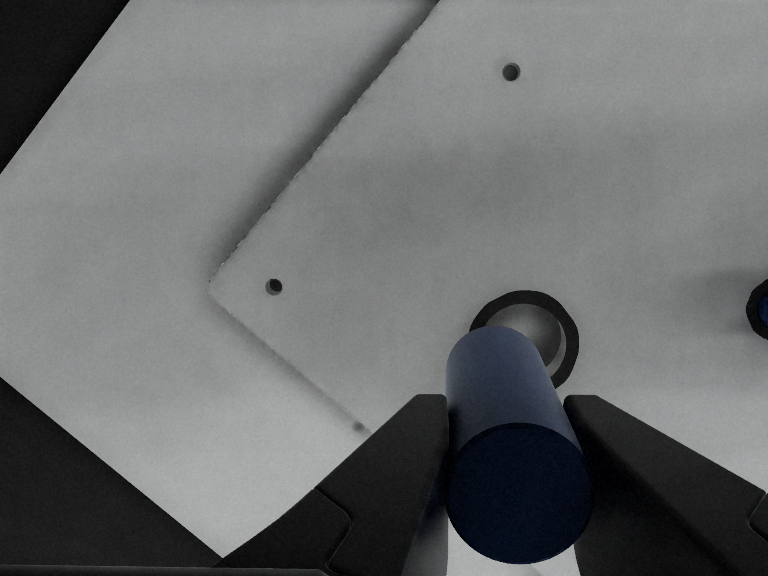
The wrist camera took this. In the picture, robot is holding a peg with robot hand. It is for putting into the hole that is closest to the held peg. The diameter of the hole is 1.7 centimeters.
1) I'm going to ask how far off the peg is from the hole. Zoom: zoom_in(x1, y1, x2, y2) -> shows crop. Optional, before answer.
zoom_in(310, 240, 620, 550)
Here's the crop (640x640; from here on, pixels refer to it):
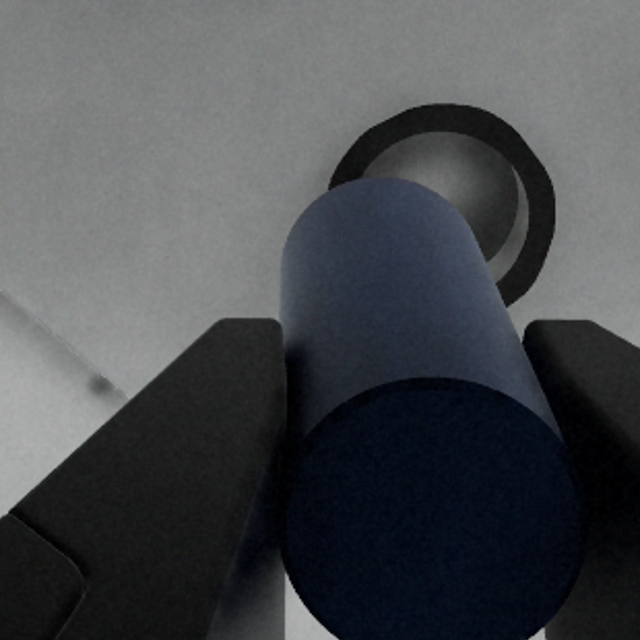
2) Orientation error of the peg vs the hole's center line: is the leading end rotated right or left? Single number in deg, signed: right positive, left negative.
1
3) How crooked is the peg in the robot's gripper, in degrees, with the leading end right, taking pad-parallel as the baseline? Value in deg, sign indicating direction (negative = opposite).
2
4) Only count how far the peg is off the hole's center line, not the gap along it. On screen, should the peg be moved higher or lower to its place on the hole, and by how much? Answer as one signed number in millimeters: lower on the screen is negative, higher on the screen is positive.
-2 mm
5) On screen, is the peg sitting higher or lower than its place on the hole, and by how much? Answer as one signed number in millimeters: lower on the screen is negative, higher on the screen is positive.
+2 mm
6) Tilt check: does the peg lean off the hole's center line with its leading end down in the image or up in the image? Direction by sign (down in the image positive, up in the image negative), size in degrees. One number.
1
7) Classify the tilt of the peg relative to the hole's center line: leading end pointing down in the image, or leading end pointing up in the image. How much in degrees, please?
1° down
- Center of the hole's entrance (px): (439, 219)
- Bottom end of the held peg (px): (380, 273)
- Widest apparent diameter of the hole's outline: 181 px
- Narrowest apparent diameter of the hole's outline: 174 px
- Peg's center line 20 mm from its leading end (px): (395, 349)
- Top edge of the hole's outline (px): (442, 130)
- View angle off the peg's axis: 15°
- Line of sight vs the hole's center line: 15°
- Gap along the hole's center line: 2.7 cm
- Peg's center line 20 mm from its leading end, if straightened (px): (399, 353)
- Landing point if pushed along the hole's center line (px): (361, 195)
